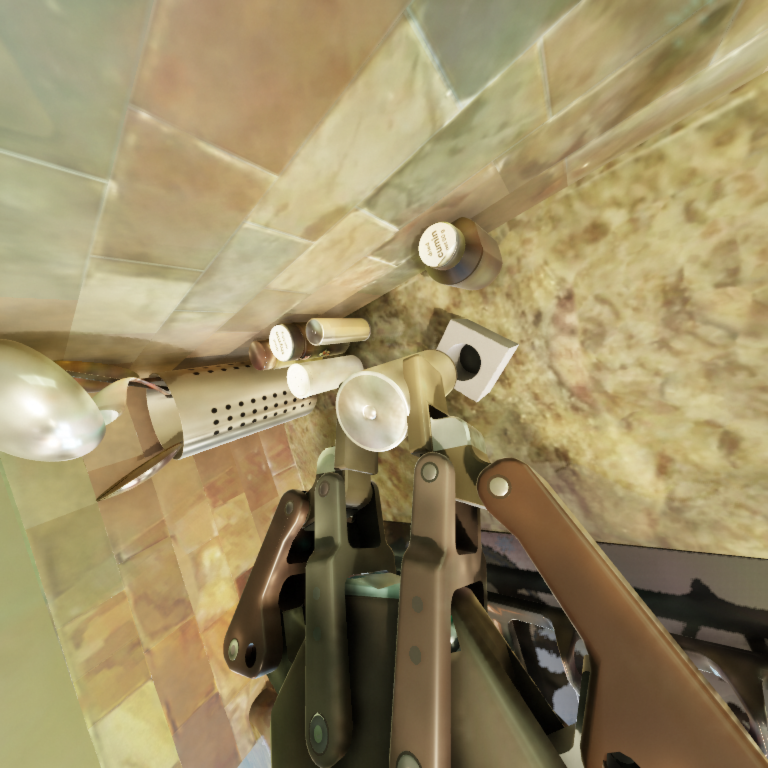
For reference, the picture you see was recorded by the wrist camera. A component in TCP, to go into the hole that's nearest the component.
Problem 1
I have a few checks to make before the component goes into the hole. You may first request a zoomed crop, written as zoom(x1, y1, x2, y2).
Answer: zoom(300, 240, 570, 510)
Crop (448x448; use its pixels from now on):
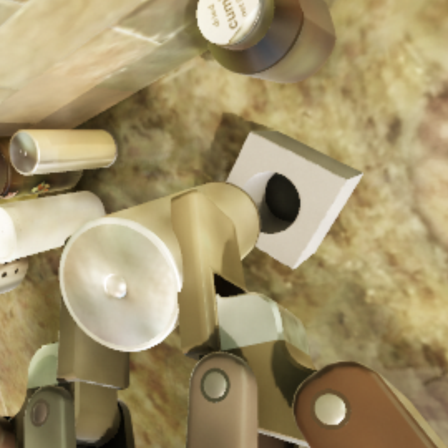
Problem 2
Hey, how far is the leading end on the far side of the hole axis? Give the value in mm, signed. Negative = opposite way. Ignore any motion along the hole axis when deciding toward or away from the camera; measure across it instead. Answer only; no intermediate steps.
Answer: -11
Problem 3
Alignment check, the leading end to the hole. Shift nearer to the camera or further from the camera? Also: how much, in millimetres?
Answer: further, 11 mm
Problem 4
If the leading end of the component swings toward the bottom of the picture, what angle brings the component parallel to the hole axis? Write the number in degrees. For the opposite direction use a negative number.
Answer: 3
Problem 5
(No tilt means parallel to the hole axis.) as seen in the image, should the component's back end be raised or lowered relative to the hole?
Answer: it should be raised.
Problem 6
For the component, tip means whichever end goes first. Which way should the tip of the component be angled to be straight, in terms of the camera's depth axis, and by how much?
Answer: Toward the camera, 8°
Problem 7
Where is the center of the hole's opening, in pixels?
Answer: [268, 203]
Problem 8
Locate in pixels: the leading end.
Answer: [218, 223]
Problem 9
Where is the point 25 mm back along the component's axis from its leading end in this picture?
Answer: [196, 236]
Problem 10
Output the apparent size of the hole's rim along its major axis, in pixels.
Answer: 63 px
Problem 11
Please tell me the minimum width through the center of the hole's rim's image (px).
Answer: 60 px
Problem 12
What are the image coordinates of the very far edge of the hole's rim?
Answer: [241, 213]
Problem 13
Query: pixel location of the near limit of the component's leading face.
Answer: [258, 208]
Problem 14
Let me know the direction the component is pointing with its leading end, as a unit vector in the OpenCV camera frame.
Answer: [0.44, -0.20, 0.88]
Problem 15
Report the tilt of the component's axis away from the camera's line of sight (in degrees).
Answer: 19°
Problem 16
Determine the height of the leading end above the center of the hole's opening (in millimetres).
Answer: 81 mm
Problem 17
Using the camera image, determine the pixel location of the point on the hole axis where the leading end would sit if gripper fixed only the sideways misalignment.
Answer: [195, 230]
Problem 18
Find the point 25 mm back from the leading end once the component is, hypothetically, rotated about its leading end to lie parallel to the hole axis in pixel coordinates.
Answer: [185, 235]
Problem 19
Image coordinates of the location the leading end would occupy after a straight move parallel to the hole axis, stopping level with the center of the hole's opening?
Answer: [287, 197]
